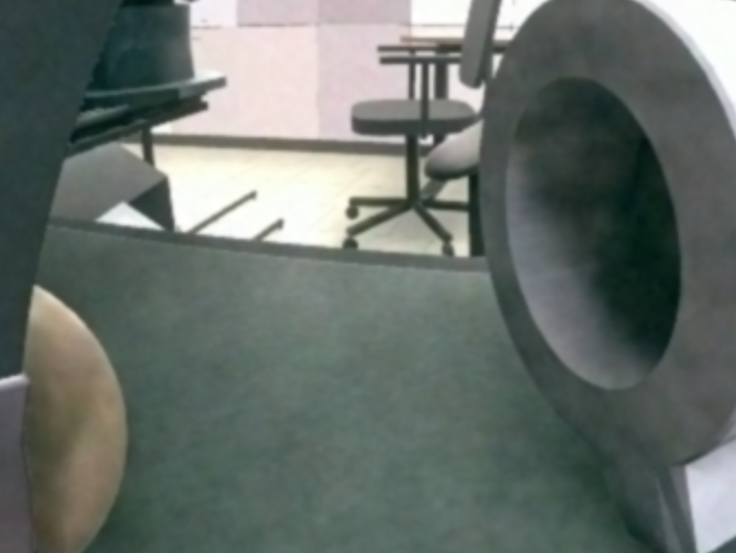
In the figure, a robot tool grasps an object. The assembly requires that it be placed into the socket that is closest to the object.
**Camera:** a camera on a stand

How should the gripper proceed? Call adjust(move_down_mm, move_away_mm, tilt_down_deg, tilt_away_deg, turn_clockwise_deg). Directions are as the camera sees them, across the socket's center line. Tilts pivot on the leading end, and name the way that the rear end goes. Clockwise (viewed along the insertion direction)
adjust(-7.9, -8.4, -9, 2, 0)
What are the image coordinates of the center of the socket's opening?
[574, 236]
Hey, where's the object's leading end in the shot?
[114, 381]
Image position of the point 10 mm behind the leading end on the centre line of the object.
[49, 403]
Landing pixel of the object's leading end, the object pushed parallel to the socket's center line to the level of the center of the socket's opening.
[558, 296]
